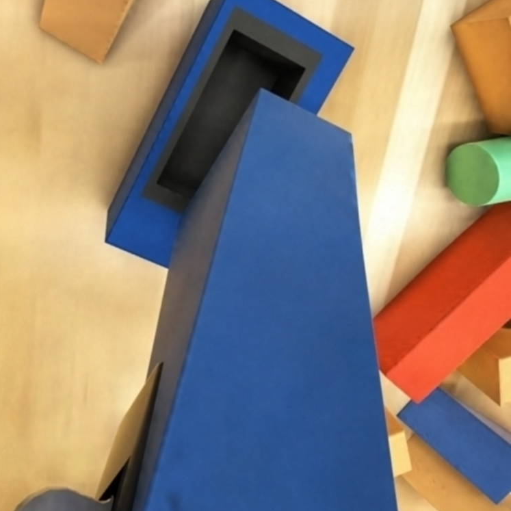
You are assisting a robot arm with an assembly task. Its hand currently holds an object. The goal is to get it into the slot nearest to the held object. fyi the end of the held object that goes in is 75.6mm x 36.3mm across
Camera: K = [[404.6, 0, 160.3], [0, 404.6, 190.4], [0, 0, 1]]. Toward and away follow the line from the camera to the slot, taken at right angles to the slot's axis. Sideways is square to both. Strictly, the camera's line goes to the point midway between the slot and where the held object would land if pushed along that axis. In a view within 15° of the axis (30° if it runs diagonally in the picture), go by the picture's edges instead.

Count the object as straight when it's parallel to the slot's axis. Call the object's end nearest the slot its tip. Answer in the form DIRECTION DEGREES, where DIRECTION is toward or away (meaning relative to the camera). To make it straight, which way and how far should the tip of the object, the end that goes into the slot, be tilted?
toward 10

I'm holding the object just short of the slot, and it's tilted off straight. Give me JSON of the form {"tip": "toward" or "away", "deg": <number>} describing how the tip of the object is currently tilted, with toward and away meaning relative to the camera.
{"tip": "away", "deg": 10}

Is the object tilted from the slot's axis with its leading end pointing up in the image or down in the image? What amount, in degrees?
30° up

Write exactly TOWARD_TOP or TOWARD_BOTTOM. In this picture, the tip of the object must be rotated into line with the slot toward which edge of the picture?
TOWARD_BOTTOM

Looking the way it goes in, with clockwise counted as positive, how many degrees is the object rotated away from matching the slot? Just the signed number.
-2

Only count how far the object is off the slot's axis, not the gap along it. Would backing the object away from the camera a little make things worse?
Yes

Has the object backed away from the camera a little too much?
Yes

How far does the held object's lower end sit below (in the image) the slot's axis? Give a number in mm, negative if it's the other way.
15.3

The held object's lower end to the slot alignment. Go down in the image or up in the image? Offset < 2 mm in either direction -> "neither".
up

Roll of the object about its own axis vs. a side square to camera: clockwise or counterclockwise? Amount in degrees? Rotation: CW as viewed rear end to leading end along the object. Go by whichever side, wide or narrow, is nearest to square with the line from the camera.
20° clockwise

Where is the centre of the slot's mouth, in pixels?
(229, 127)

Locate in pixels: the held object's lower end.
(253, 182)

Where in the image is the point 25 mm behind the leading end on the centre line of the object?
(245, 219)

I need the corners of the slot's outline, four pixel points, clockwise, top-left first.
(234, 27), (306, 68), (225, 215), (155, 183)

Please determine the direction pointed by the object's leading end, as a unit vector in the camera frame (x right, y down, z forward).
[0.30, -0.57, 0.77]

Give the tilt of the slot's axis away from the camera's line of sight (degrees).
16

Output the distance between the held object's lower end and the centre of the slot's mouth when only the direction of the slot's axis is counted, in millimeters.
27.7

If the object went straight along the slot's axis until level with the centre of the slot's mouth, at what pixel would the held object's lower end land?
(234, 168)

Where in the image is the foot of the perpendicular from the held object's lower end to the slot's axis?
(247, 134)
